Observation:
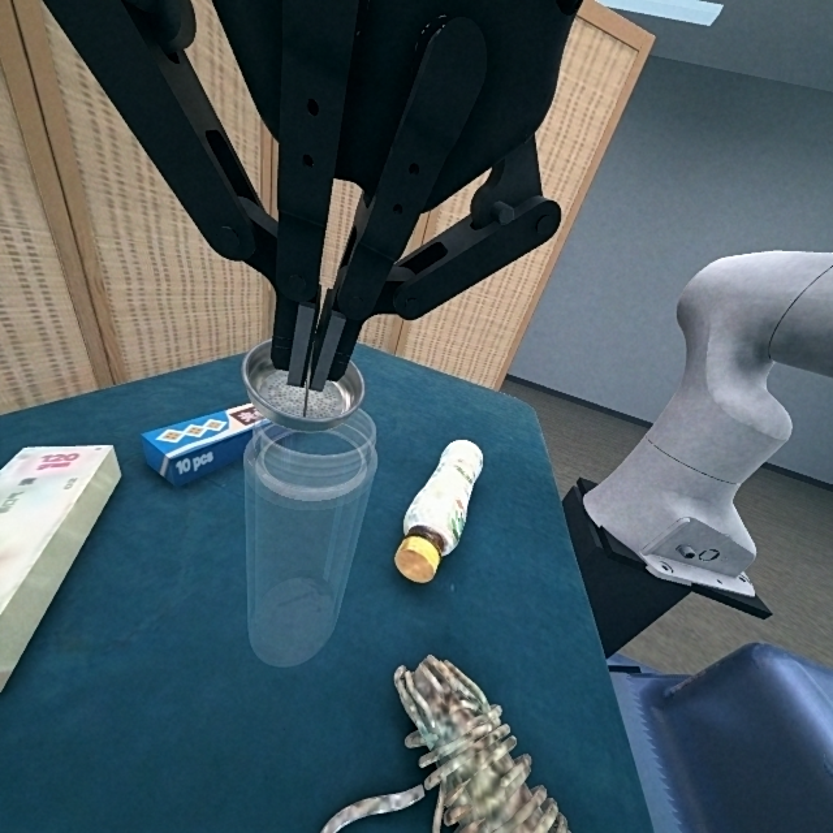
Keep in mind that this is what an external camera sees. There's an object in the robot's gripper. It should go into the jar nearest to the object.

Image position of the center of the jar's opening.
(320, 421)

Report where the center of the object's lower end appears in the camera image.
(303, 397)

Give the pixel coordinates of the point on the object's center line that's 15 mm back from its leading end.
(309, 375)

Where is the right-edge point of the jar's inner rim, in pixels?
(372, 425)

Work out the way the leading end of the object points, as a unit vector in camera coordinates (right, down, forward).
[-0.44, 0.61, 0.66]

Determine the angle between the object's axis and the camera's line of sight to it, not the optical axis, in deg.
43 degrees

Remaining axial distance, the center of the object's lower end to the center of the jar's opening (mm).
12.6 mm

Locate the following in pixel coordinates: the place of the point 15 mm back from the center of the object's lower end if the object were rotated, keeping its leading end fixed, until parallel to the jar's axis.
(306, 368)

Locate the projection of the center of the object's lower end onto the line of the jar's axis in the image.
(322, 399)

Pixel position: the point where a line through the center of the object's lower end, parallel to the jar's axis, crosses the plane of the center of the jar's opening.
(301, 419)

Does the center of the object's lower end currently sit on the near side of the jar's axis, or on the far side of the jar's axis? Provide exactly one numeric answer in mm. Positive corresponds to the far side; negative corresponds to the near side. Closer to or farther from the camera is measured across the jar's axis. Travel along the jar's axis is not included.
-0.1

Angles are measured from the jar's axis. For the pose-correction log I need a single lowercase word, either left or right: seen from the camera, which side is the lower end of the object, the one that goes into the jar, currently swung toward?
left

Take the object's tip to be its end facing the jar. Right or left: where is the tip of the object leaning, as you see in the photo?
left

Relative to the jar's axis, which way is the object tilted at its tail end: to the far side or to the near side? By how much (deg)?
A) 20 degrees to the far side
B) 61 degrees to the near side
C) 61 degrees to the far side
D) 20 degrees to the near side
D

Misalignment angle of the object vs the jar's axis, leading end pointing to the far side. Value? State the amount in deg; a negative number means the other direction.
20

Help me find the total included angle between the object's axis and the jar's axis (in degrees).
21 degrees
